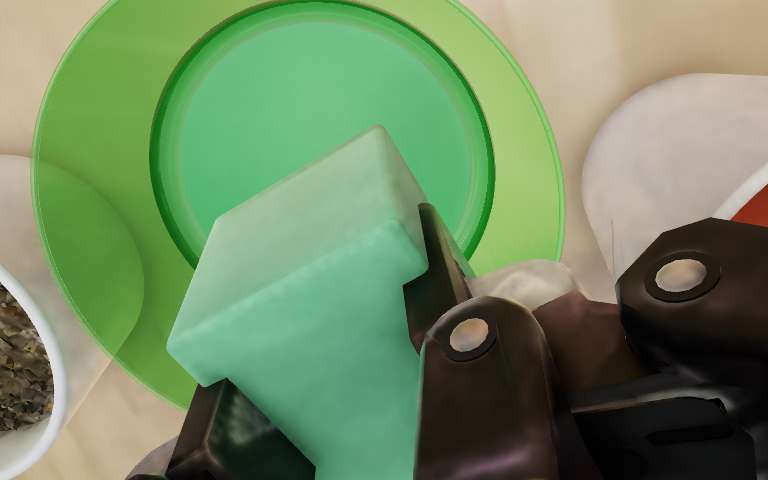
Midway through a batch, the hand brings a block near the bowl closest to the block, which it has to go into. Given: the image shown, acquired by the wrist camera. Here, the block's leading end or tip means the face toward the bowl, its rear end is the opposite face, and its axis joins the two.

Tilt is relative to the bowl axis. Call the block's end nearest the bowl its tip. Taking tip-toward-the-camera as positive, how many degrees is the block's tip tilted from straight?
5 degrees
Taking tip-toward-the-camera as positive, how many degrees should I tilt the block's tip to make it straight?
-5 degrees
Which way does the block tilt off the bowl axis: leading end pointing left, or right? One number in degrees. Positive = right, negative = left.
-7
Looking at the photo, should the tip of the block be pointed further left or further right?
It should be pointed further right.
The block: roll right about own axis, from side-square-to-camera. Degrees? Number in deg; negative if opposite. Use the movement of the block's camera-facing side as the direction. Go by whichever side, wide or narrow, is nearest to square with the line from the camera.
-25
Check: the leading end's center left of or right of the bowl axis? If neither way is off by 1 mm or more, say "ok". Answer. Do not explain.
Right
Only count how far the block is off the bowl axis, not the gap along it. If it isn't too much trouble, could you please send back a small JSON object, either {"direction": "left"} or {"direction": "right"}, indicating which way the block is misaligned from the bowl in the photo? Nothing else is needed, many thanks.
{"direction": "right"}
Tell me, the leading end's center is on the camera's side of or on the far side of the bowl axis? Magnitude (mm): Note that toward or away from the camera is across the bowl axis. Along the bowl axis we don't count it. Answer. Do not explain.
Far side, 5 mm
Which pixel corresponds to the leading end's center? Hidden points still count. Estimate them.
(395, 309)
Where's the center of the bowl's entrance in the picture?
(295, 235)
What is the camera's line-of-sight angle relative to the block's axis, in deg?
36°
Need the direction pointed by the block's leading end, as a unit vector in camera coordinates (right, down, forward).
[-0.05, -0.49, 0.87]
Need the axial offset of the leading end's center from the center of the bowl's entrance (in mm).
12 mm
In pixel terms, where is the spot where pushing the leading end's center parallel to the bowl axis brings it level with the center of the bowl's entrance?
(396, 282)
